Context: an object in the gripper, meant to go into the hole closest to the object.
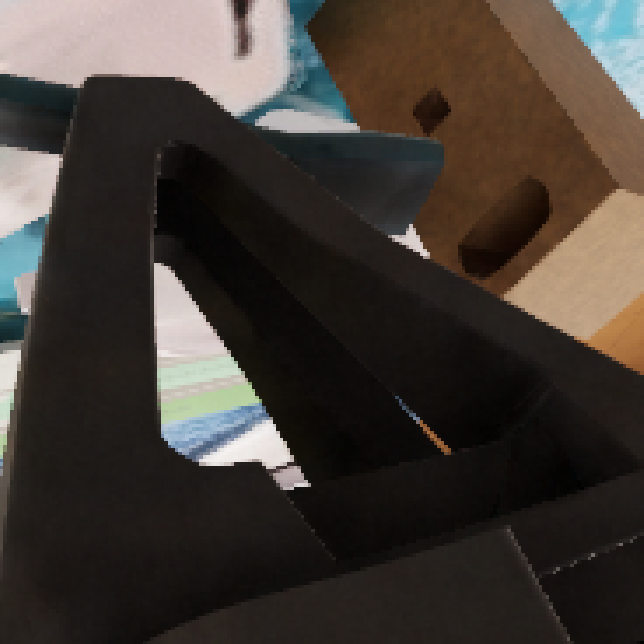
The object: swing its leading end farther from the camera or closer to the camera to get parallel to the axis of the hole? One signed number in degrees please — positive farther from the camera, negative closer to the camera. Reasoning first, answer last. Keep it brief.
If it were straight, the object would be seen about 43° from end-on
It's seen about 62° from end-on
Its tail end leans 62 - 43 = 19° farther from the camera, so its leading end points closer to the camera
So: 19
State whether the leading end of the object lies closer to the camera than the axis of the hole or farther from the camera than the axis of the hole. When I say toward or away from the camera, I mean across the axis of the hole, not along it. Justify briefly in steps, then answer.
Leading end at [421, 189], hole at [504, 229]
Gap along the axis ≈ 24.5 mm
Pushed straight in, it lands at [520, 213]
Its miss has a component of 11.6 px closer to the camera
Scale that way ≈ 4.87 px/mm
Offset = 11.6 / 4.87 = 2.4 mm
So: Closer
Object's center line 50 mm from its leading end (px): [71, 133]
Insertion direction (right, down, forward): [0.67, 0.17, 0.73]
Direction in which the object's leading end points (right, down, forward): [0.87, 0.15, 0.47]
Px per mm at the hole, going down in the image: 6.1
